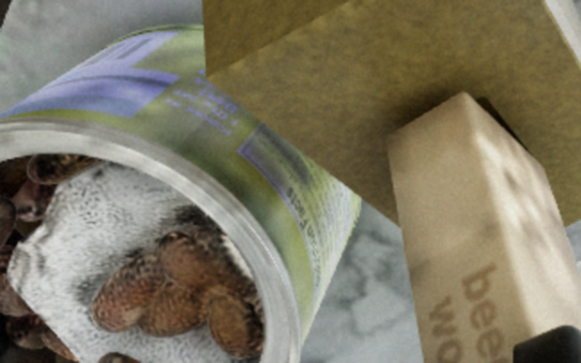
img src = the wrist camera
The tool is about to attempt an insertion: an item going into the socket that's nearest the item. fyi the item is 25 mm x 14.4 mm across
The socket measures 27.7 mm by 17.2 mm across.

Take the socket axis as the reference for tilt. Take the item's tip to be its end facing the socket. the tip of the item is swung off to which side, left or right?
right

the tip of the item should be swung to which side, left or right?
left

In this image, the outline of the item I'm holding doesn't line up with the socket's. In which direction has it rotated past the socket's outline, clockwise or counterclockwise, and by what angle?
Counterclockwise, 6.3°.

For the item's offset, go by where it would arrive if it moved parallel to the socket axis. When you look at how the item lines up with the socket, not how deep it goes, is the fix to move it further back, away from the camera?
Yes

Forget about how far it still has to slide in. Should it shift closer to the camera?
No

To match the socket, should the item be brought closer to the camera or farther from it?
Farther

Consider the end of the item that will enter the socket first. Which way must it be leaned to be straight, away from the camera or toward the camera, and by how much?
Toward the camera, 4.6°

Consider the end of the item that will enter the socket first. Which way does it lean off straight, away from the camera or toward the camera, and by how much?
Away from the camera, 4.6°
